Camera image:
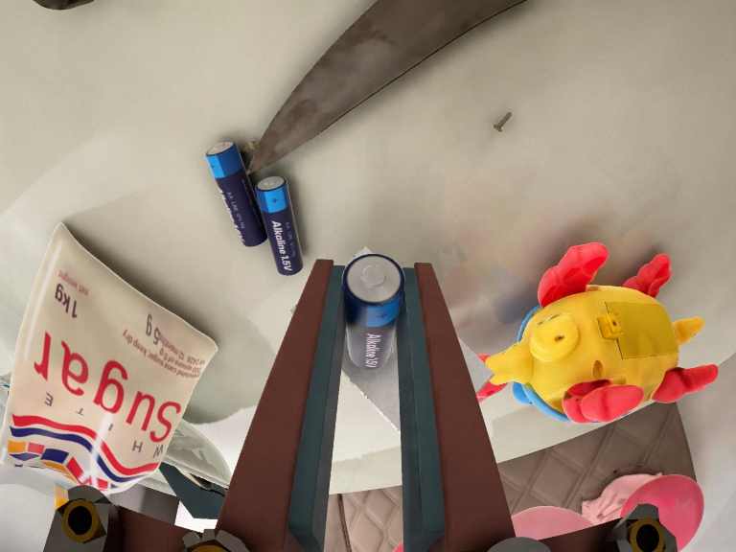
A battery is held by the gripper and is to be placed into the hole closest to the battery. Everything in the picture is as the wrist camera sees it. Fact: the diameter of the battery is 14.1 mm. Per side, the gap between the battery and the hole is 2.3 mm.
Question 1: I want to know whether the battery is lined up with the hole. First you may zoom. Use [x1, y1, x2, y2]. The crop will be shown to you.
[280, 240, 430, 390]
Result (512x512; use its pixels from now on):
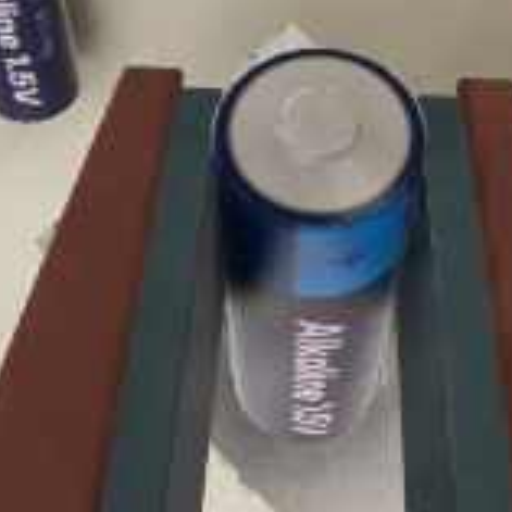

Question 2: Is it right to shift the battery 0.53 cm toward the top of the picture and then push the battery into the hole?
No. Swing the battery's tail end 10.0° toward the bottom of the picture, pivoting on its leading end. Then make that move, and guide it straight in.
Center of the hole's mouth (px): x=311, y=334
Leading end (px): x=304, y=379
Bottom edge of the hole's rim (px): x=311, y=422
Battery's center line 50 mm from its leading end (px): x=320, y=121

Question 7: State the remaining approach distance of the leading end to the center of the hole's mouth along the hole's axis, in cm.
Hard to tell when looking along the axis: roughly 0.00 to 1.40 cm. A side view would settle it.
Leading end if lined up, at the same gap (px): x=311, y=328
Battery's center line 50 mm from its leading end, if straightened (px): x=307, y=251
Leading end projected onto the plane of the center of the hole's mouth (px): x=304, y=383
